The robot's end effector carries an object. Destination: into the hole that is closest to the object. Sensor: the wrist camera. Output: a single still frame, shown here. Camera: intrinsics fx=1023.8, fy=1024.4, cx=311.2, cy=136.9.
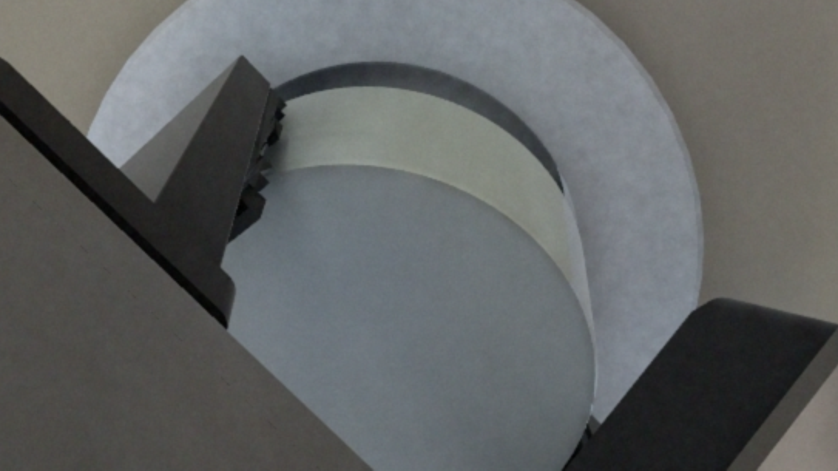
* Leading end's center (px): (374, 275)
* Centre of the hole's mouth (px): (376, 259)
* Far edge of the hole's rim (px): (352, 438)
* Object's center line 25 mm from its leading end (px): (358, 364)
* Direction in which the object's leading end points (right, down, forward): [0.15, -0.40, 0.90]
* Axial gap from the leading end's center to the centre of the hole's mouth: 8.2 mm
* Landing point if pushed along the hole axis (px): (376, 259)
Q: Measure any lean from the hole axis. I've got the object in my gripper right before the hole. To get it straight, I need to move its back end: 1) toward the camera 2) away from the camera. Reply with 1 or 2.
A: 1
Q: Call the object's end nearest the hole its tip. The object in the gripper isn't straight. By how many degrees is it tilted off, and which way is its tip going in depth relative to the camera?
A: 11°, tip toward the camera
